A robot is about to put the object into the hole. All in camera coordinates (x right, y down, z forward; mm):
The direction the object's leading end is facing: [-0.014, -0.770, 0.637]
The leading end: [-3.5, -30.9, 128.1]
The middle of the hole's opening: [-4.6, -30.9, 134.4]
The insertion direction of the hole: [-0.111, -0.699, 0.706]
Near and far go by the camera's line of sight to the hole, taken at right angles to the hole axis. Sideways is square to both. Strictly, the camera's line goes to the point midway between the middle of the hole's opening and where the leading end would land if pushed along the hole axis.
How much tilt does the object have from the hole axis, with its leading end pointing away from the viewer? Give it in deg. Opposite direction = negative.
-5
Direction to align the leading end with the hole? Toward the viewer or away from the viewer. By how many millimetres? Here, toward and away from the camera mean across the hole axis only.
Away, 4.3 mm
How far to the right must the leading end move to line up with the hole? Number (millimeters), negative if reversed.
-1.1
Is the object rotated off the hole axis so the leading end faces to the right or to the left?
Right
